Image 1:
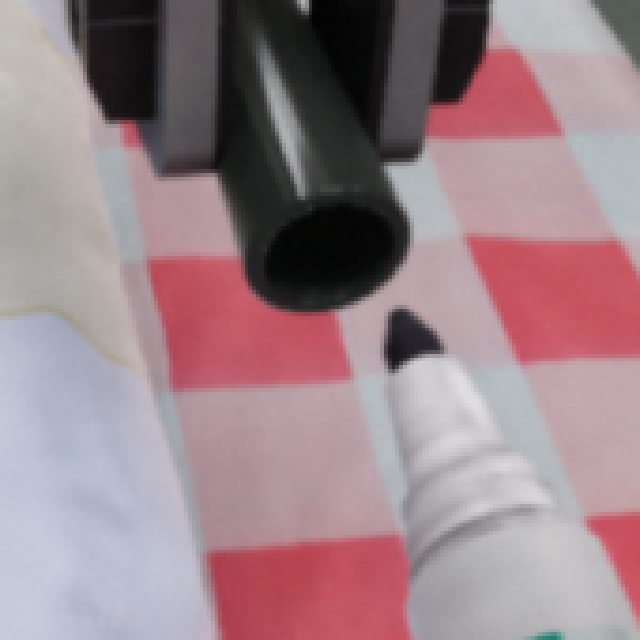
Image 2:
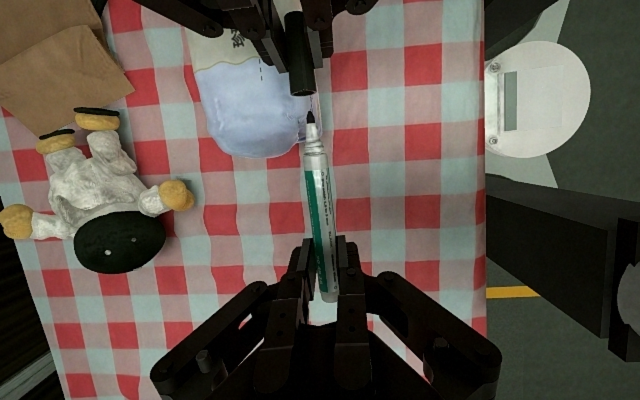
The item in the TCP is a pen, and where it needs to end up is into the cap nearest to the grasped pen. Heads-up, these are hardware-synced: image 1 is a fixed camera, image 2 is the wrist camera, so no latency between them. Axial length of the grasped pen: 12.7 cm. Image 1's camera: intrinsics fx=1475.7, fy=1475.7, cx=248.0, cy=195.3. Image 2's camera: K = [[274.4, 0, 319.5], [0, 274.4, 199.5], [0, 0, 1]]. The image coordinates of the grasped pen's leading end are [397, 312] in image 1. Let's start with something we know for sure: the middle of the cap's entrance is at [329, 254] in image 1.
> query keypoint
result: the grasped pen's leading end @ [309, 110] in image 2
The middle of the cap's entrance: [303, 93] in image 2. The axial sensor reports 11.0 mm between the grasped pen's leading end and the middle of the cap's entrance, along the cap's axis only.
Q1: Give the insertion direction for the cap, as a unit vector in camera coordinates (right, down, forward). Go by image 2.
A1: [-0.11, -0.98, -0.17]
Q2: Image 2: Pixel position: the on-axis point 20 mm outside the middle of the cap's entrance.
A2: [307, 126]
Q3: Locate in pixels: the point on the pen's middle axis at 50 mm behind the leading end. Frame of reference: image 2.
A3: [319, 191]
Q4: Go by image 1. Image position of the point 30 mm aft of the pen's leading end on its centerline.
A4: [518, 617]
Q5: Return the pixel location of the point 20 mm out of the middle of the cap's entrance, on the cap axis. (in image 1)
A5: [392, 419]
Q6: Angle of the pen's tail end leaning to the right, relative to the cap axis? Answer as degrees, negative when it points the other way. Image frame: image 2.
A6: 0
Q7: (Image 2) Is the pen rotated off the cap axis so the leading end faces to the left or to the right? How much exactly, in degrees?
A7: 0°
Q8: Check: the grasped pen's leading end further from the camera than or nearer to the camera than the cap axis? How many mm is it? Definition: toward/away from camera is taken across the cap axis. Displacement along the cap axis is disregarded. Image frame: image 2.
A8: Nearer, 3.6 mm
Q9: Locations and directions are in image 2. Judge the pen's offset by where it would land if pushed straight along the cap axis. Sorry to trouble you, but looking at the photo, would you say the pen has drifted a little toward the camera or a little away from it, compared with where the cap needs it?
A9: toward
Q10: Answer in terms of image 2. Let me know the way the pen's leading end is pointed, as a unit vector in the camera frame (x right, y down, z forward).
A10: [-0.12, -0.97, -0.21]
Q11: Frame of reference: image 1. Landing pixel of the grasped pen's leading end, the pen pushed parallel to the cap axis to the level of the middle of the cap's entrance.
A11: [362, 227]
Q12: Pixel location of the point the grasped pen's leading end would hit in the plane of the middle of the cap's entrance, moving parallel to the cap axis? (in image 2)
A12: [307, 91]
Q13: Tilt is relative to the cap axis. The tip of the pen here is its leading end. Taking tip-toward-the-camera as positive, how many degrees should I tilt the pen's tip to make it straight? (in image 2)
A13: -2 degrees
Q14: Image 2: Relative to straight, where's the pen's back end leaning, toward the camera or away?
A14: It's leaning away from the camera.
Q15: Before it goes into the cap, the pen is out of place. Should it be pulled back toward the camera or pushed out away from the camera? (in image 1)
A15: Pushed out
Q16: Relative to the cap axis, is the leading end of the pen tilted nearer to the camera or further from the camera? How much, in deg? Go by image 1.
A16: Nearer, 2°
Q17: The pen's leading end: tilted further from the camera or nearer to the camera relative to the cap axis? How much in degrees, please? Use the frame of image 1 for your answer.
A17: Nearer, 2°
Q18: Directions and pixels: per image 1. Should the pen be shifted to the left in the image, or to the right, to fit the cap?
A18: It should be shifted to the left.
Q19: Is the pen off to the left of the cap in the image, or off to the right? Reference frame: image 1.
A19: It's off to the right.
